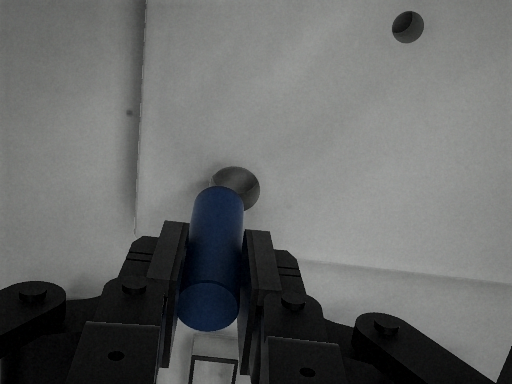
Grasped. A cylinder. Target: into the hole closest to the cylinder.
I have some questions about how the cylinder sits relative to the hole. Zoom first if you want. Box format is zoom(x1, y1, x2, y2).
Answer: zoom(130, 90, 380, 340)
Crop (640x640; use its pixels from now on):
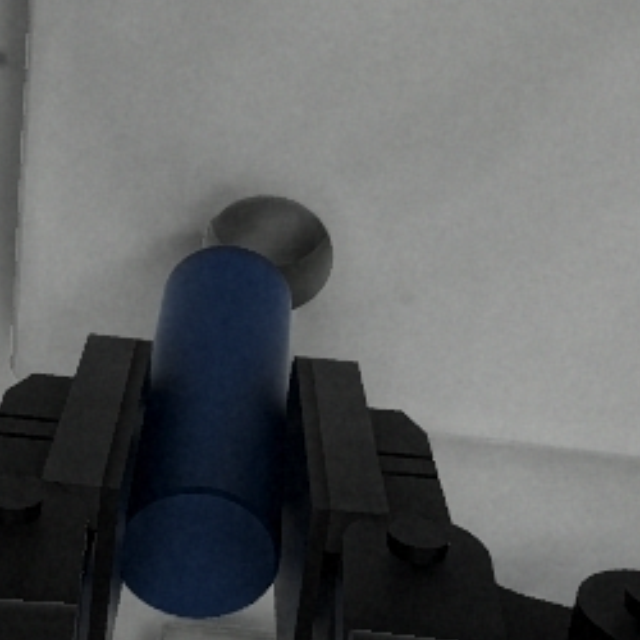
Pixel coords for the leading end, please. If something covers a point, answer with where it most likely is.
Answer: (227, 300)
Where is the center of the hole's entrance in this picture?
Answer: (266, 256)
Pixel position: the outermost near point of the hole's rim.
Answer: (273, 196)
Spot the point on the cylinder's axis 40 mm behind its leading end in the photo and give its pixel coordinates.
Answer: (205, 495)
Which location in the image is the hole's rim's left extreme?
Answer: (201, 249)
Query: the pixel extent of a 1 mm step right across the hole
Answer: 7.8
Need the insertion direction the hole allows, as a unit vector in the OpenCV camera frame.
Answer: [0.00, -0.45, 0.89]
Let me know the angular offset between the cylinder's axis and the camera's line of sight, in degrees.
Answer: 30 deg
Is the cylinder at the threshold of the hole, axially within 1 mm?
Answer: no
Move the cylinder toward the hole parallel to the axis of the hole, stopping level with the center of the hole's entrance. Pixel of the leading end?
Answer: (231, 270)
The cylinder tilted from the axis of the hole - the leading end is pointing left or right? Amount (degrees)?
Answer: 0 deg
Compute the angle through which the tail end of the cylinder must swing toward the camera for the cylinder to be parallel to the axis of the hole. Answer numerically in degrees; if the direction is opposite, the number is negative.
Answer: 1
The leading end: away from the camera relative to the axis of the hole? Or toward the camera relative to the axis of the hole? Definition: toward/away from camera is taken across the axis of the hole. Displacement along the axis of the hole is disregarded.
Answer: away
